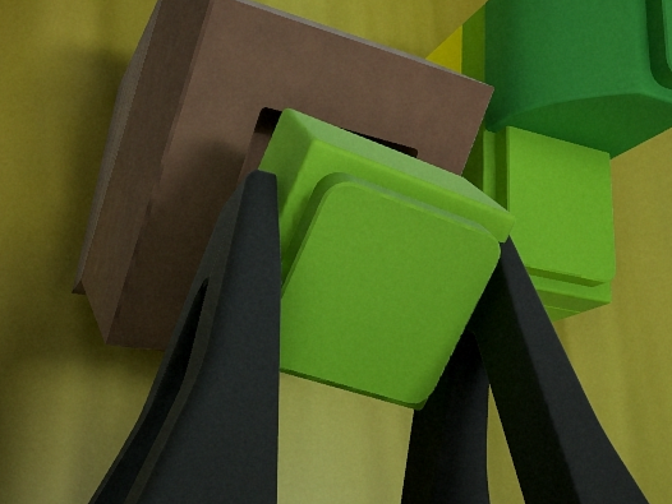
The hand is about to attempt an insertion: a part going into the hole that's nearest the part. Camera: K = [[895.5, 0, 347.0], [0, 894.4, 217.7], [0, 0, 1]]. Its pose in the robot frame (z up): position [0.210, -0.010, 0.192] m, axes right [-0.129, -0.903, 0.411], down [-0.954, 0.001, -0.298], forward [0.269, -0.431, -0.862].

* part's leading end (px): (337, 237)
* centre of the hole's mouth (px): (315, 213)
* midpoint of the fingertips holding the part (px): (365, 214)
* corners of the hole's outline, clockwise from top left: (261, 105), (419, 149), (361, 306), (205, 280)
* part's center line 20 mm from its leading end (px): (374, 288)
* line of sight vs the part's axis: 25 degrees
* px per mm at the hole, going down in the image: 5.1
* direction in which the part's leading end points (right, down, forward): [-0.26, -0.33, 0.91]
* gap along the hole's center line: 23.1 mm
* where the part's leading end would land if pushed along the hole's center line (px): (285, 189)
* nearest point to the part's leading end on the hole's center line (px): (369, 262)
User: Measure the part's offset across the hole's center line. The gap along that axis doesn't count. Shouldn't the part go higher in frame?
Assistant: No
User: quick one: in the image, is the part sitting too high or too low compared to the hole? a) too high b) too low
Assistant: a
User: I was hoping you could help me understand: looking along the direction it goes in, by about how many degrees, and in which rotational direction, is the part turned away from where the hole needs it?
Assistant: 5° clockwise
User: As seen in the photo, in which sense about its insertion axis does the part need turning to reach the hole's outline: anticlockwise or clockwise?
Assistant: anticlockwise
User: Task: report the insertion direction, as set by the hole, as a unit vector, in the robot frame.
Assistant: [0.61, 0.00, -0.79]
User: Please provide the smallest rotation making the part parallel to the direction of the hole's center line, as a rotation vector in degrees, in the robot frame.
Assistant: [7, -1, 6]
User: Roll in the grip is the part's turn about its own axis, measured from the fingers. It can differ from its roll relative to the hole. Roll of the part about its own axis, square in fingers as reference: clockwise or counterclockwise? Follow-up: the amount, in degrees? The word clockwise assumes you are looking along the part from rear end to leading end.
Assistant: clockwise, 6 degrees
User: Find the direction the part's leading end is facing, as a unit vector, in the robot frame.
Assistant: [0.59, -0.16, -0.79]
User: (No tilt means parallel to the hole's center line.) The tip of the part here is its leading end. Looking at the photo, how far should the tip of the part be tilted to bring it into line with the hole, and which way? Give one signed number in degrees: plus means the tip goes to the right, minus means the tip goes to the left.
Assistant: -9°
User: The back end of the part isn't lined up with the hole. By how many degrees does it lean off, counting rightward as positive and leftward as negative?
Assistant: -9°
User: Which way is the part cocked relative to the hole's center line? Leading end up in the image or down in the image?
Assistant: down
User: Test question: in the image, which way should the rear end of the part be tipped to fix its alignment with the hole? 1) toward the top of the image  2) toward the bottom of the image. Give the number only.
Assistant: 2
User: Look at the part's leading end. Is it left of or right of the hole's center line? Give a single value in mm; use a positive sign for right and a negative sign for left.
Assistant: -5.6
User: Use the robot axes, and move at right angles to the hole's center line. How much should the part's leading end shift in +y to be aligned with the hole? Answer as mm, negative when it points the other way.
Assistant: -6.4
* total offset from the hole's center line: 7.8 mm
